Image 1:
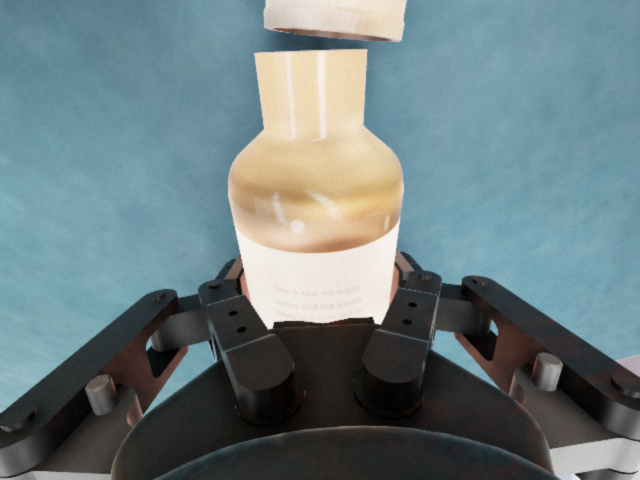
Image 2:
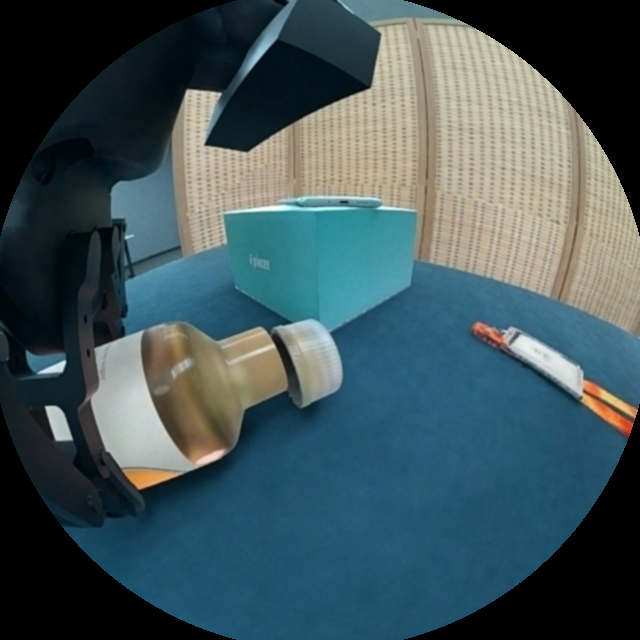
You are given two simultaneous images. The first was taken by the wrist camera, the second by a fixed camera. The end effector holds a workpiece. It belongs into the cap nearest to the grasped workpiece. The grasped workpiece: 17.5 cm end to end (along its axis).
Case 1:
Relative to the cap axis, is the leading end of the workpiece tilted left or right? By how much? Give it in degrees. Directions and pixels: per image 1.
6° left

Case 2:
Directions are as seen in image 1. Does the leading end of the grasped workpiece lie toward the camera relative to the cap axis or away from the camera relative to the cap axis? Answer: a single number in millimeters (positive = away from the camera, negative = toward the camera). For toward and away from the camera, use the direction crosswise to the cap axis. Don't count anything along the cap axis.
-3.3

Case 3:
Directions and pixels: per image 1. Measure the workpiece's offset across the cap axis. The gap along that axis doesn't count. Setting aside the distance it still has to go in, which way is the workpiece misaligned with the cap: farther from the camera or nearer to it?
Nearer
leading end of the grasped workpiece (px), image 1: (310, 51)
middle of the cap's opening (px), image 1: (332, 35)
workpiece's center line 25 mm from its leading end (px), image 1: (314, 135)
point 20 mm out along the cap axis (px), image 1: (326, 106)
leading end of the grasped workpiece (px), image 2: (270, 359)
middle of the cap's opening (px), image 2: (284, 368)
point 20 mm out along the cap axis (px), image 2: (246, 381)
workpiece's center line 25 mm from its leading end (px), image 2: (224, 378)
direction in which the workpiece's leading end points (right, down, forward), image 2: [0.82, -0.31, 0.49]
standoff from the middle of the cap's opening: 4.6 mm
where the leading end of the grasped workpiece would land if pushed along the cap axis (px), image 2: (279, 356)
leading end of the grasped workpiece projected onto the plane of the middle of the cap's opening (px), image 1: (311, 32)
